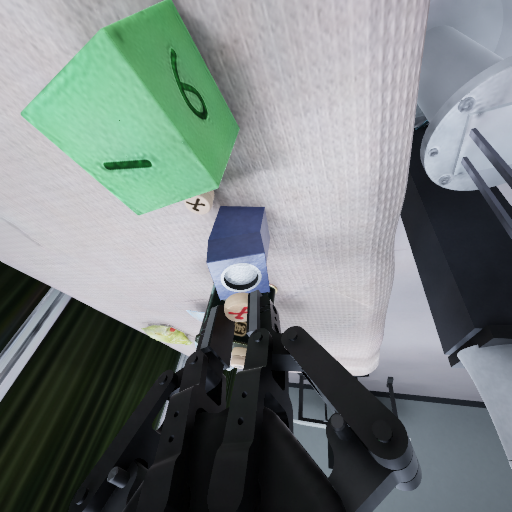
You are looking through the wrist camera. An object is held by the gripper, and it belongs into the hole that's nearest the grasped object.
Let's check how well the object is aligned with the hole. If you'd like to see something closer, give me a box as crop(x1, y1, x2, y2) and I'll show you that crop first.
crop(210, 230, 310, 330)
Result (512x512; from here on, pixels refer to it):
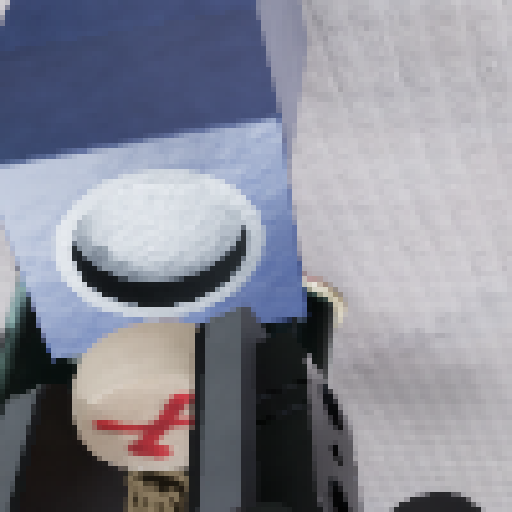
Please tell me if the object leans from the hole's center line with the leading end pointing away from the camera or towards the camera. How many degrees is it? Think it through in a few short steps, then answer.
Leading end at (159, 367)
10 mm back along its center line: (163, 427)
If it were straight, that would be at (164, 425)
The difference has a component of 2.3 px away from the camera
At about 4.47 px/mm, that's 2.3 / 4.47 = 0.5 mm
Its back end leans asin(0.5 / 10) = 3° that way, so its leading end points towards the camera
Answer: towards, 3 deg
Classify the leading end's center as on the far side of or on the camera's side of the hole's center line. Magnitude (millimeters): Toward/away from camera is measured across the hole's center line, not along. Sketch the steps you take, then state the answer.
Leading end at (159, 367), hole at (160, 247)
Gap along the axis ≈ 27.1 mm
Pushed straight in, it lands at (149, 233)
Its miss has a component of 15.3 px towards the camera
Scale that way ≈ 4.41 px/mm
Offset = 15.3 / 4.41 = 3.5 mm
Answer: camera's side, 3.5 mm
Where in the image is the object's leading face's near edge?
(154, 315)
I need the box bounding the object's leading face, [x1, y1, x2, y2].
[76, 315, 241, 415]
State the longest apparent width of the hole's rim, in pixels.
177 px
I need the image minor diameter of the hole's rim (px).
124 px
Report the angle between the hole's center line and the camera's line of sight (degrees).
45 deg
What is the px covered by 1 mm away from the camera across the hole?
4.4
